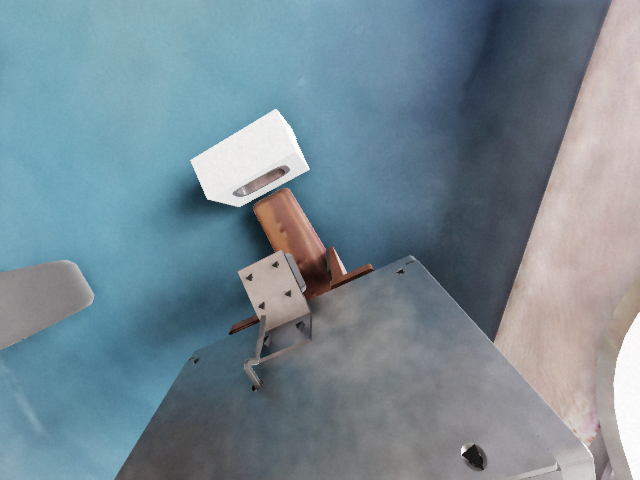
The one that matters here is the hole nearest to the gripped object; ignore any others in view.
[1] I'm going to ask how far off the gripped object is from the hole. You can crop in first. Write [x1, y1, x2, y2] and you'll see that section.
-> [160, 120, 400, 360]
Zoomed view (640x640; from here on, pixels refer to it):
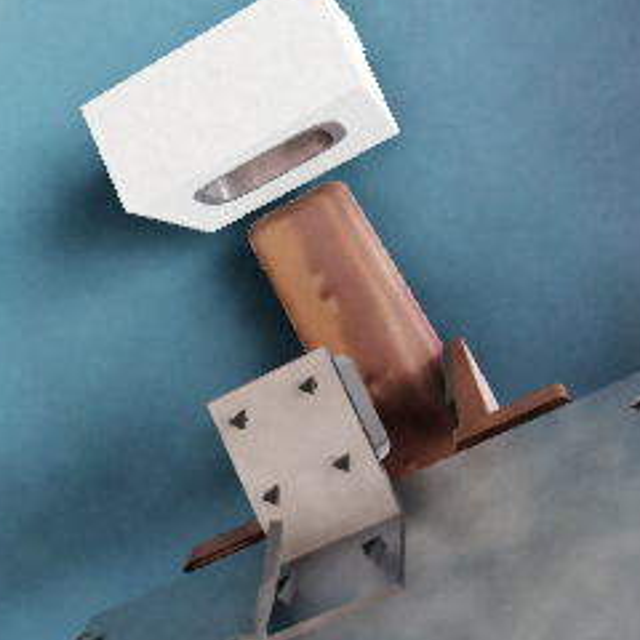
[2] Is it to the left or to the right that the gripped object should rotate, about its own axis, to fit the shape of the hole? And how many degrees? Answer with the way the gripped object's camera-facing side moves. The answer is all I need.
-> left, 2°
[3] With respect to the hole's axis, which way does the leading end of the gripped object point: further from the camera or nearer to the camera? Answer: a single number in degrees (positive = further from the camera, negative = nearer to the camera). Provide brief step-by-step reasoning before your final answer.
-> If it were straight, the gripped object would be seen about 71° from end-on
It's seen about 83° from end-on
Its back end leans 83 - 71 = 12° further from the camera, so its leading end points nearer to the camera
=> -12
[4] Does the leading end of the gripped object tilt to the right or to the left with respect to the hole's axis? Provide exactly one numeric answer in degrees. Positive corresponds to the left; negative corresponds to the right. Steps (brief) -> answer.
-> Leading end at (292, 201)
50 mm back along its center line: (367, 337)
If it were straight, that would be at (356, 343)
The difference has a component of 12.8 px to the right
At about 3.11 px/mm, that's 12.8 / 3.11 = 4.1 mm
Its back end leans asin(4.1 / 50) = 5° that way, so its leading end points to the left
=> 5
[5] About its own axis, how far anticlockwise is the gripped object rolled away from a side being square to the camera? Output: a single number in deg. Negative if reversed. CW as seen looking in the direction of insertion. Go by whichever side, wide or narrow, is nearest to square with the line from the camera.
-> 13
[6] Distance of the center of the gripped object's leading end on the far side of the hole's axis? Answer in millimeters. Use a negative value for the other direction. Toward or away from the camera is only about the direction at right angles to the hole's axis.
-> 25.5
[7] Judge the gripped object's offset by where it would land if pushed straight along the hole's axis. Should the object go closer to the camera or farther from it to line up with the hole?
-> Closer
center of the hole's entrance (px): (270, 165)
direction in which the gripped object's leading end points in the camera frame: [-0.47, -0.87, -0.15]
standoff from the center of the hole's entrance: 3.2 mm
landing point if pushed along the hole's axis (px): (288, 192)
